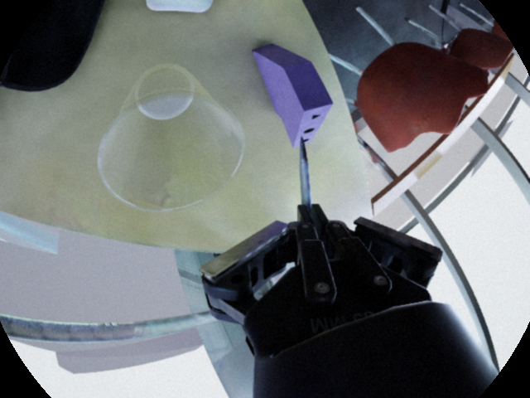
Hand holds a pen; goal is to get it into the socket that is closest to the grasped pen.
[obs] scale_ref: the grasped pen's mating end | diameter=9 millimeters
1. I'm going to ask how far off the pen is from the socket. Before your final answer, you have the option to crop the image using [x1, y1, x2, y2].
[240, 100, 340, 200]
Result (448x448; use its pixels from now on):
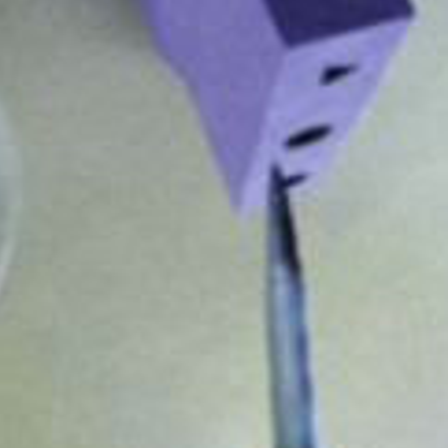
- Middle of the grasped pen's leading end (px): (274, 160)
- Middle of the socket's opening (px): (308, 137)
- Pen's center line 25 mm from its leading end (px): (283, 265)
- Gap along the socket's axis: 0.28 cm
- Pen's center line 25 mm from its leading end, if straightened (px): (315, 267)

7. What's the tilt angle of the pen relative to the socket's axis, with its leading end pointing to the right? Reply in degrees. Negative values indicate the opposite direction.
+13.9

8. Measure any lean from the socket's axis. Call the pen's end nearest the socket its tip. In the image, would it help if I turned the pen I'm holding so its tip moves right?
No

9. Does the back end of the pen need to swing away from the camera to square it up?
Yes

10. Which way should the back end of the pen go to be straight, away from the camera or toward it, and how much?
Away from the camera, 16.6 degrees.
